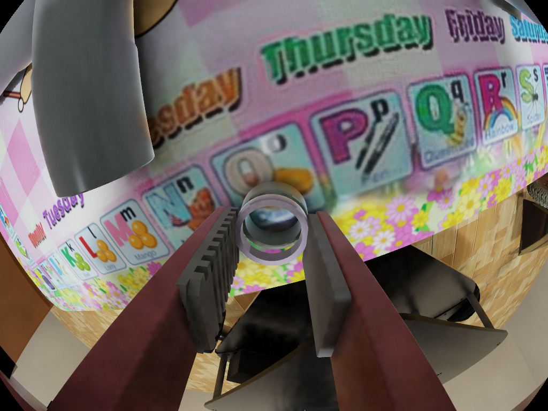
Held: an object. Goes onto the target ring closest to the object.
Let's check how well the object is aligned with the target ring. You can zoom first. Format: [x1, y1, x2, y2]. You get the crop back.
[180, 160, 310, 290]
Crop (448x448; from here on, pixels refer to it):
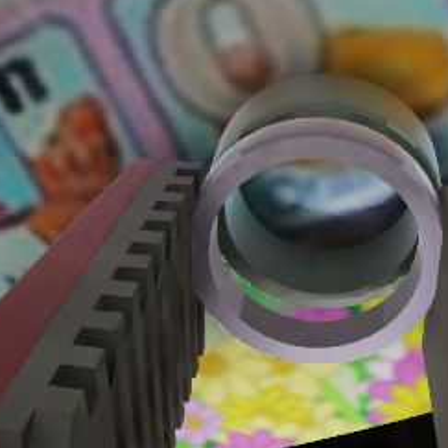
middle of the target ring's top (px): [322, 216]
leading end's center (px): [317, 235]
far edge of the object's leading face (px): [308, 339]
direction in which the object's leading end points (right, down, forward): [0.03, -0.35, 0.94]
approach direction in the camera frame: [0.04, -0.46, 0.89]
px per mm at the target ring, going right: 9.9
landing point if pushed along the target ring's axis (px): [319, 213]
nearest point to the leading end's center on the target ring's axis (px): [320, 238]

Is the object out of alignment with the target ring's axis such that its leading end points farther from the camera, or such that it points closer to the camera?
farther

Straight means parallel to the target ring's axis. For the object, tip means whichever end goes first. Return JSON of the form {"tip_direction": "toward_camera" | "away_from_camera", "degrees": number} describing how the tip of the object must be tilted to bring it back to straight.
{"tip_direction": "toward_camera", "degrees": 7}

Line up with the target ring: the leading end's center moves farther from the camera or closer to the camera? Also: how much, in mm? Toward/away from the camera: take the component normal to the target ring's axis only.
farther, 0.3 mm

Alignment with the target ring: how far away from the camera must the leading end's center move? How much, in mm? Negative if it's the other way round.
0.3

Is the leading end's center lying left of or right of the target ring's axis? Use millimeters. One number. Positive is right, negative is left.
-0.4

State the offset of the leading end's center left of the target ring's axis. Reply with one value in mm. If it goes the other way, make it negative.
0.4
